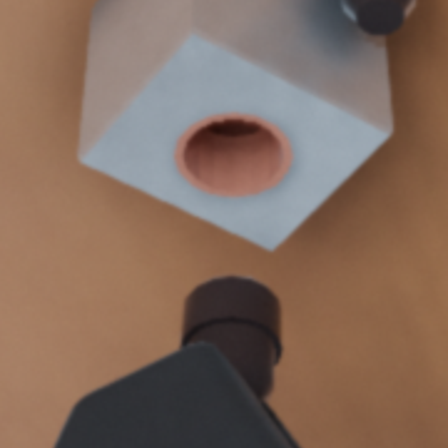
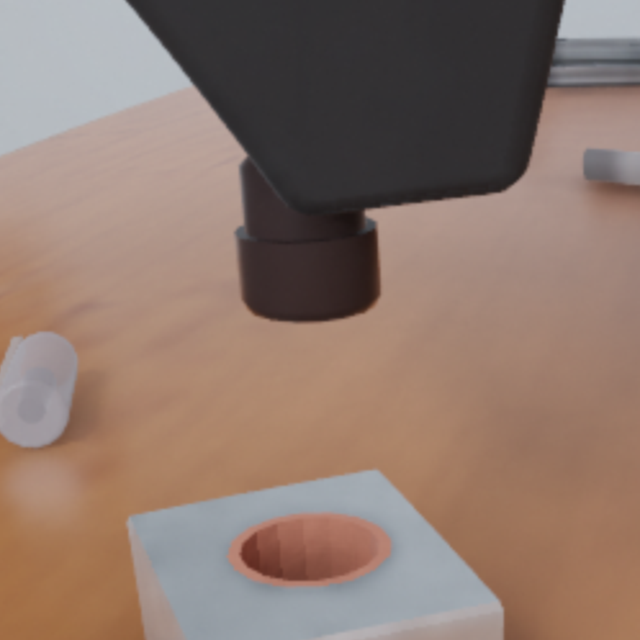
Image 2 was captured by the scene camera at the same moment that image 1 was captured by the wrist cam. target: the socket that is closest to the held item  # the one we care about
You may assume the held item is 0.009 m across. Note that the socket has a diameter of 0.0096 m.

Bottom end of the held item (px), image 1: (232, 301)
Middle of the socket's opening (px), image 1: (233, 156)
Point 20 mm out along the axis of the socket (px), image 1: (232, 313)
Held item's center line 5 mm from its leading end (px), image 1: (231, 344)
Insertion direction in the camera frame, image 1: [-0.03, -0.68, 0.74]
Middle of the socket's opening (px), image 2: (309, 547)
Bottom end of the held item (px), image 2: (313, 309)
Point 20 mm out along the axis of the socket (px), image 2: (282, 267)
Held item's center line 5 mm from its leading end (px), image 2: (306, 236)
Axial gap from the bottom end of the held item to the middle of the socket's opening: 16 mm
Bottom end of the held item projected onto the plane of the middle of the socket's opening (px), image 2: (332, 534)
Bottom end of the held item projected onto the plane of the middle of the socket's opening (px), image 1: (233, 174)
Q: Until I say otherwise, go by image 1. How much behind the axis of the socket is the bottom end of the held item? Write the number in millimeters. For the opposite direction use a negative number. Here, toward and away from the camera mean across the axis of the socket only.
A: 3
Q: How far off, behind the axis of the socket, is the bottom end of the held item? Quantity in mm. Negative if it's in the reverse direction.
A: 3
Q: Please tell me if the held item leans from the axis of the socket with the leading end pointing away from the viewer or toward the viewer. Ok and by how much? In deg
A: Toward, 1 degree
